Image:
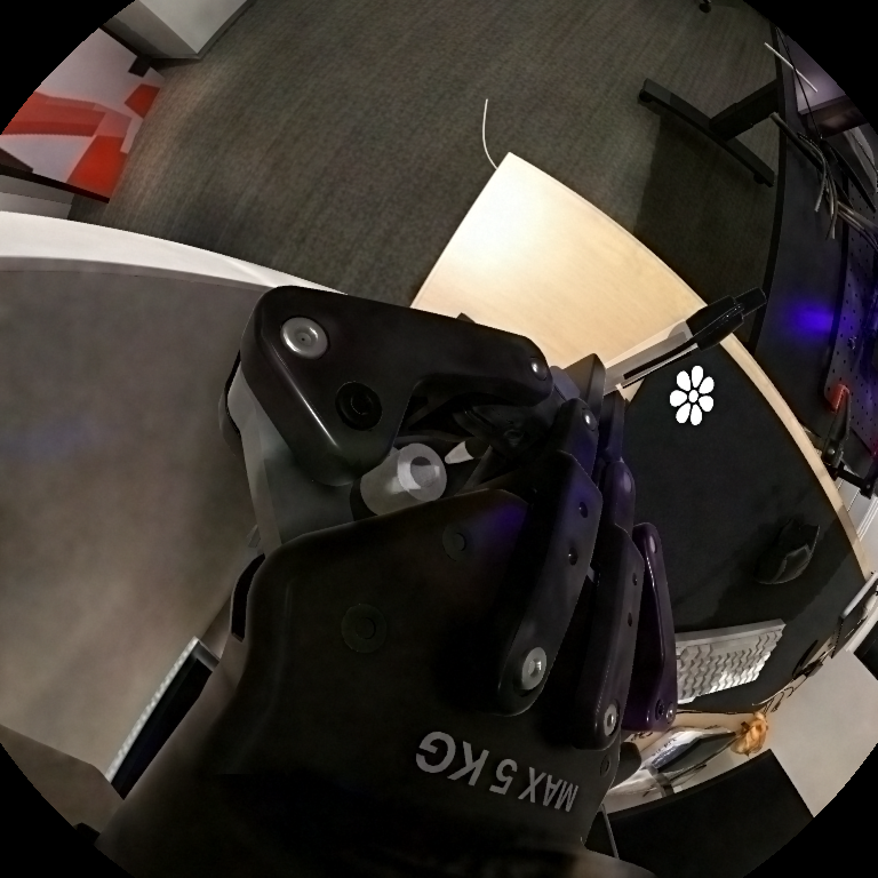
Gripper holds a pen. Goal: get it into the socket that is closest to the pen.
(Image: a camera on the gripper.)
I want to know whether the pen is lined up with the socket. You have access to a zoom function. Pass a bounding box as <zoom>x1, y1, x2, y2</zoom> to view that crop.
<zoom>380, 410, 500, 530</zoom>
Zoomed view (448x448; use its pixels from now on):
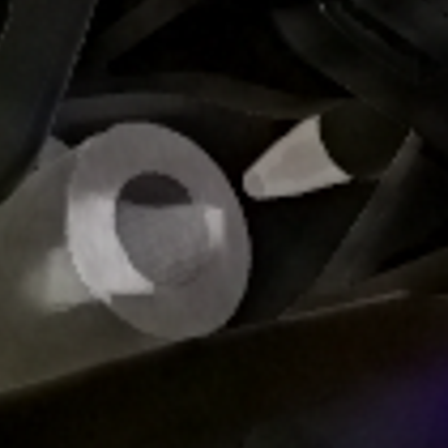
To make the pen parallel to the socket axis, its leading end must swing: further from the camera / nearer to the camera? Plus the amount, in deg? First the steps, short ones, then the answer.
If it were straight, the pen would be seen about 46° from end-on
It's seen about 47° from end-on
Its tail end leans 47 - 46 = 1° further from the camera, so its leading end points nearer to the camera
Final answer: Further, 1 deg
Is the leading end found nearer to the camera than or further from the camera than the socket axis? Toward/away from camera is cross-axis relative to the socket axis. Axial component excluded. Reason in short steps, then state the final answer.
Leading end at (253, 185), socket at (163, 229)
Gap along the axis ≈ 22.9 mm
Pushed straight in, it lands at (144, 237)
Its miss has a component of 20.2 px nearer to the camera
Scale that way ≈ 5.51 px/mm
Offset = 20.2 / 5.51 = 3.7 mm
Final answer: Nearer
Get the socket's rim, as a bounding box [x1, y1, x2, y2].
[113, 172, 210, 288]
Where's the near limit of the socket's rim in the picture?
(120, 249)
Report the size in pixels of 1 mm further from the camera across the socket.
5.4
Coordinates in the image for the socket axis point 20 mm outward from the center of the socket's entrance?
(257, 183)
